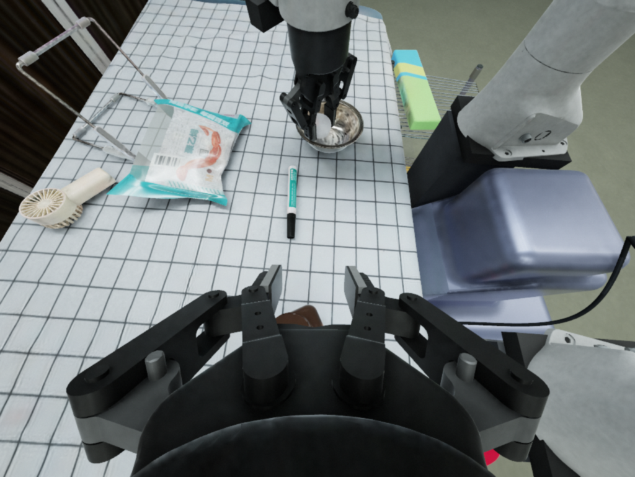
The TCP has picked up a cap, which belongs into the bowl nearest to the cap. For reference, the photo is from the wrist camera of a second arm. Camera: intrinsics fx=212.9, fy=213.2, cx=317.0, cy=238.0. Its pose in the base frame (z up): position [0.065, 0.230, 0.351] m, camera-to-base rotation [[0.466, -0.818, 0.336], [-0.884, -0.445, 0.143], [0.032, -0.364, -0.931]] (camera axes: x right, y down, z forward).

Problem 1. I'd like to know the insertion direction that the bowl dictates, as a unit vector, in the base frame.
[0.00, 0.00, -1.00]
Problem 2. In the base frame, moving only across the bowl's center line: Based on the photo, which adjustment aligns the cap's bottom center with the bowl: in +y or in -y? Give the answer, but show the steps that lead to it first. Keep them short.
Move right ≈ 20.0 mm, along [0.41, -0.91, 0.00]
Move away from the camera ≈ 30.6 mm, along [0.91, 0.41, 0.00]
y: 20.0 × -0.91 + 30.6 × 0.41 = -5.7 mm
So: -y
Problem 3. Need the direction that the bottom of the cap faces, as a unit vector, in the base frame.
[0.16, 0.22, -0.96]
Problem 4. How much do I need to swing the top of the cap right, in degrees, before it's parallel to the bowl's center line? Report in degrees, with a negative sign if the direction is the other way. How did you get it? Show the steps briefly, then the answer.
Bottom at (318, 128)
10 mm back along its center line: (319, 125)
If it were straight, that would be at (319, 123)
The difference has a component of 0.8 px right
At about 0.55 px/mm, that's 0.8 / 0.55 = 1.5 mm
Its top leans asin(1.5 / 10) = 9° that way, so its bottom points left
So: -9
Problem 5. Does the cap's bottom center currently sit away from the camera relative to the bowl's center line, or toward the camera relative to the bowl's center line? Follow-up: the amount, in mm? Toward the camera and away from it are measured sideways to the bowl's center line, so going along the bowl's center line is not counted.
Unclear from this view: somewhere between 37.0 mm toward and 26.0 mm toward. A closer look or another angle would help.
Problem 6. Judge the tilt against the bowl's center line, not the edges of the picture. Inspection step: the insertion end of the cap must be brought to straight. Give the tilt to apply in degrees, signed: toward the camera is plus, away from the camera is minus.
14°
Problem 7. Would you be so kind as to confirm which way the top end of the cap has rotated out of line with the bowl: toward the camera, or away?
Toward
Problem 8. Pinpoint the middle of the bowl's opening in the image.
(329, 122)
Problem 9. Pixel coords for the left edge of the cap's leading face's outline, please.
(308, 126)
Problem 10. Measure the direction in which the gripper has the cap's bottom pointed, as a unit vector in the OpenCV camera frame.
[-0.15, 0.12, 0.98]
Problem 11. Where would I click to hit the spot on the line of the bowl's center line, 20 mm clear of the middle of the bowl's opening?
(330, 112)
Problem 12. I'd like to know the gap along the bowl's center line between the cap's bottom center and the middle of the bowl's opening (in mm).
10.0
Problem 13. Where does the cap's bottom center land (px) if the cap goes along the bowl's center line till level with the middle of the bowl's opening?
(318, 132)
